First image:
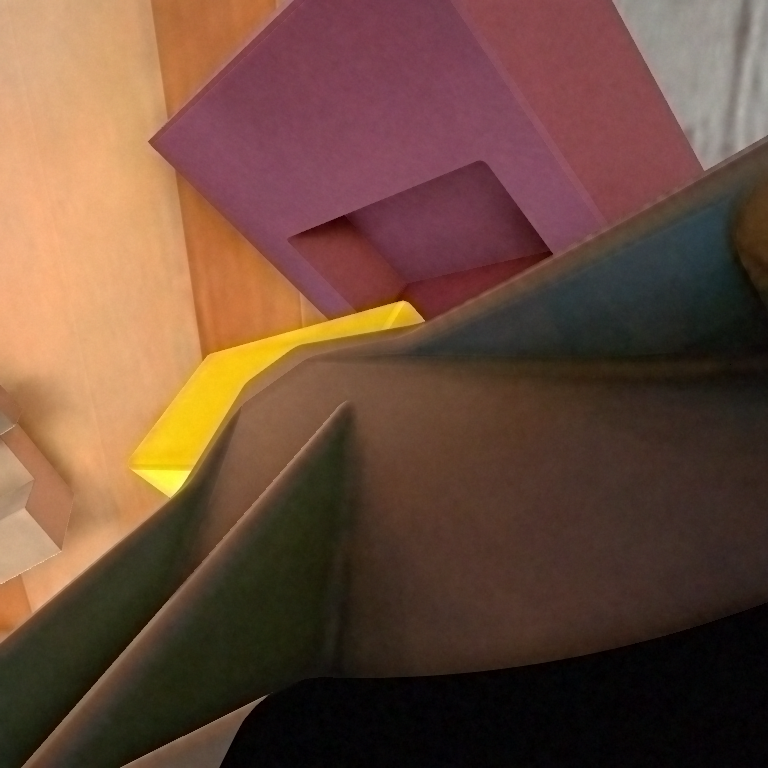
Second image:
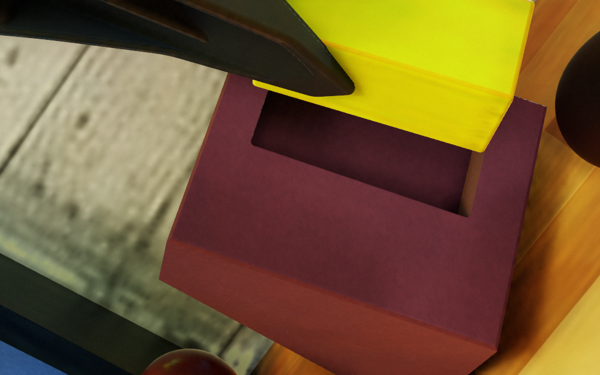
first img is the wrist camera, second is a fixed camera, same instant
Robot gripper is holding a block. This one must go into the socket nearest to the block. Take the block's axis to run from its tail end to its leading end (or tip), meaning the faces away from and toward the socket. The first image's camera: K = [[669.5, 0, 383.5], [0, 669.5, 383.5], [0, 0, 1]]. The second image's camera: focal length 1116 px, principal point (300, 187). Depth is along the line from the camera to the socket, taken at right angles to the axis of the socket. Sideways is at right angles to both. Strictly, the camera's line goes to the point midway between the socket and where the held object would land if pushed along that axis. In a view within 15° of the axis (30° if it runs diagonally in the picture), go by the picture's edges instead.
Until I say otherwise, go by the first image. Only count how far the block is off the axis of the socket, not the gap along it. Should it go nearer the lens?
No
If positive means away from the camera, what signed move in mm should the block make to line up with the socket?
+6.8 mm
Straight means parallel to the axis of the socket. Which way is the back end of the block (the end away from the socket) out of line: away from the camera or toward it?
Toward it
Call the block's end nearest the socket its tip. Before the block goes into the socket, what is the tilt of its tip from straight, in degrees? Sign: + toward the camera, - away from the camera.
-5°
